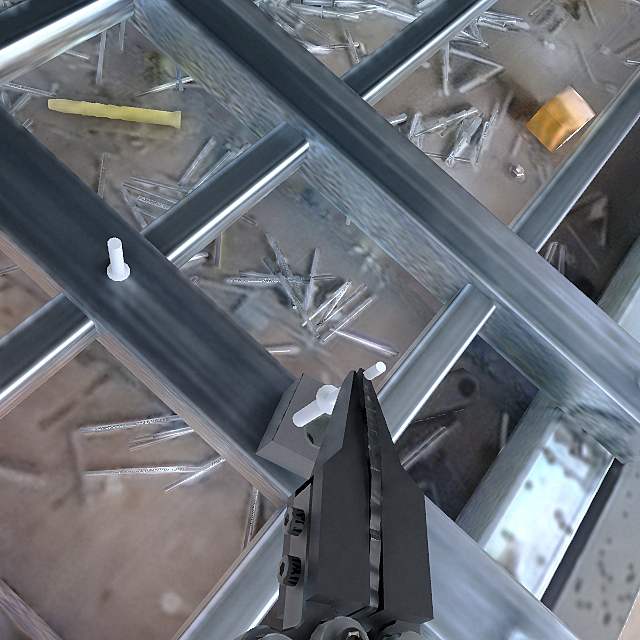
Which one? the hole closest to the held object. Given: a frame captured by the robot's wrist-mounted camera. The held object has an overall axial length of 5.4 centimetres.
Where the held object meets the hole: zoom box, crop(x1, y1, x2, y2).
crop(210, 310, 370, 470)
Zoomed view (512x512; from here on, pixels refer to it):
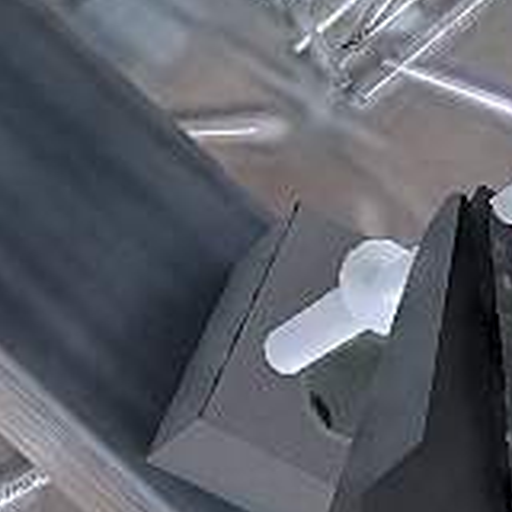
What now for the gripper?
Swing the held object's rear end 8° to the left and 4° toward the bottom of the picture, pivoting on its leading end. Move the held object 10 mm to the right and 2 mm toward the bottom of the picture. Then push it straight in.
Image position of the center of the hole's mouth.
[357, 386]
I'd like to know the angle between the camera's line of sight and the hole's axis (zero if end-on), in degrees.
18
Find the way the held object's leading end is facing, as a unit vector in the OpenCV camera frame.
[-0.40, 0.39, 0.83]
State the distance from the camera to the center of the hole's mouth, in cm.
19.7 cm
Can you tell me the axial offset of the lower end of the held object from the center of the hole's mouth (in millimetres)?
9
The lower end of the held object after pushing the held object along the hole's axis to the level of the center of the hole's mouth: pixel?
[265, 366]
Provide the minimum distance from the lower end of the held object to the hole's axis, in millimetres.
10
